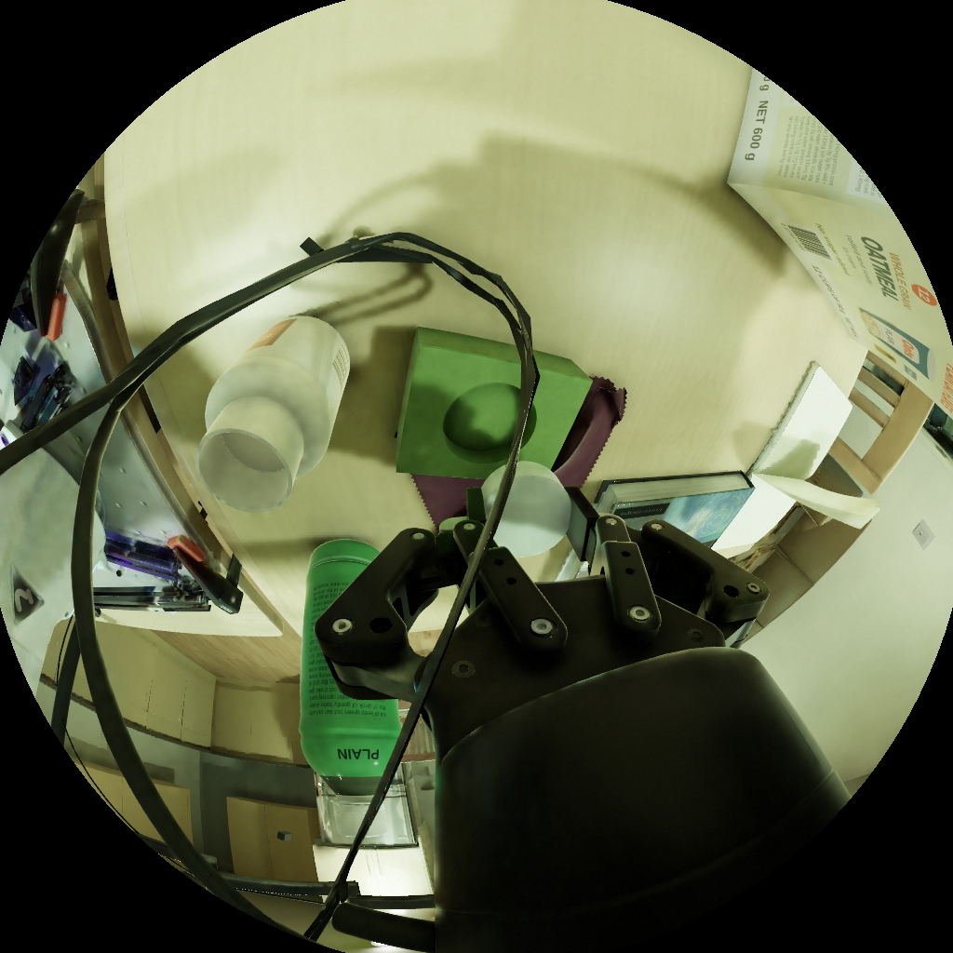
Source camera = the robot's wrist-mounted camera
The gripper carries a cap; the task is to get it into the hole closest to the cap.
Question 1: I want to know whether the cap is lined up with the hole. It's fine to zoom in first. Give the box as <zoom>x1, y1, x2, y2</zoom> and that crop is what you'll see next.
<zoom>370, 360, 650, 640</zoom>
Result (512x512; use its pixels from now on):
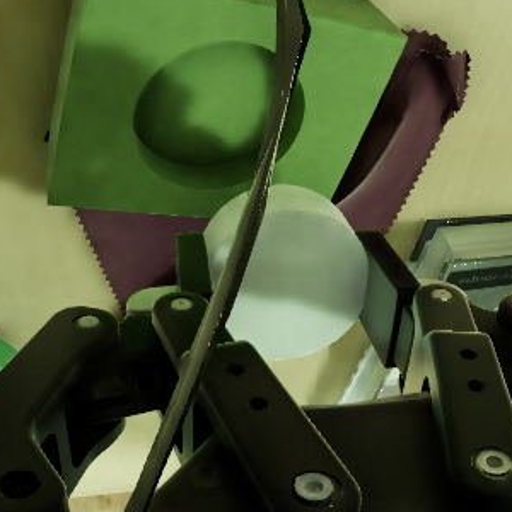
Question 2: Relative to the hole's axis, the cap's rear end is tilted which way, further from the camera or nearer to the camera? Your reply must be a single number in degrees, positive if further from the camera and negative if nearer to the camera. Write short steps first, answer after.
If it were straight, the cap would be seen about 50° from end-on
It's seen about 28° from end-on
Its rear end leans 50 - 28 = 22° nearer to the camera, so its leading end points further from the camera
=> -22
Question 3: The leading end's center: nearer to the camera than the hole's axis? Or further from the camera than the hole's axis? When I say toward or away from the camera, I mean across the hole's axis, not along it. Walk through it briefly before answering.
Leading end at x=276, y=258, hole at x=220, y=120
Gap along the axis ≈ 24.2 mm
Pushed straight in, it lands at x=254, y=203
Its miss has a component of 88.8 px further from the camera
Scale that way ≈ 2.65 px/mm
Offset = 88.8 / 2.65 = 33.5 mm
=> further
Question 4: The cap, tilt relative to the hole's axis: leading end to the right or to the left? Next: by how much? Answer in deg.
1 degree right
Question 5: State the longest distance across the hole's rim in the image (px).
176
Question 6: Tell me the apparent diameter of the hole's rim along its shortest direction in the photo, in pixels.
143
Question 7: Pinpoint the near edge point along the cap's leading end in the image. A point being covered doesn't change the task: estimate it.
x=249, y=190
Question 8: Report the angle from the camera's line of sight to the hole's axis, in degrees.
36
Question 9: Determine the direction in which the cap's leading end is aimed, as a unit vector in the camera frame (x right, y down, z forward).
[-0.04, -0.37, 0.93]
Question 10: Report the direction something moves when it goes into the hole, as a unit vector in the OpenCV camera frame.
[-0.19, -0.66, 0.73]
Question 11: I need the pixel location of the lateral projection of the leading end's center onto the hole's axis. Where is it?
x=243, y=174
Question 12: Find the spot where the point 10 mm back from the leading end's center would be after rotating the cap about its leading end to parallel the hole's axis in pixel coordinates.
x=286, y=285
